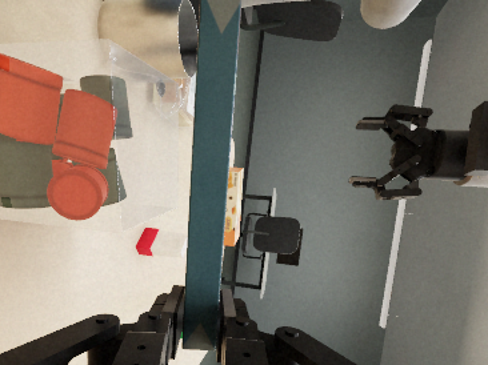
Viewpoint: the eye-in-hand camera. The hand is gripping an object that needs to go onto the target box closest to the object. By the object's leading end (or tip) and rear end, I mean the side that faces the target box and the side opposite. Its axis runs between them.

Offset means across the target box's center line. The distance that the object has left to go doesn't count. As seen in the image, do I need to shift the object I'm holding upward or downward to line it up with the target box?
upward

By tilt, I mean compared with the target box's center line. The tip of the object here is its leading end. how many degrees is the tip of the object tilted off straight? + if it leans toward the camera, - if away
+12°

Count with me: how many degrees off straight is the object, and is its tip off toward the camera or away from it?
12 degrees, toward the camera.
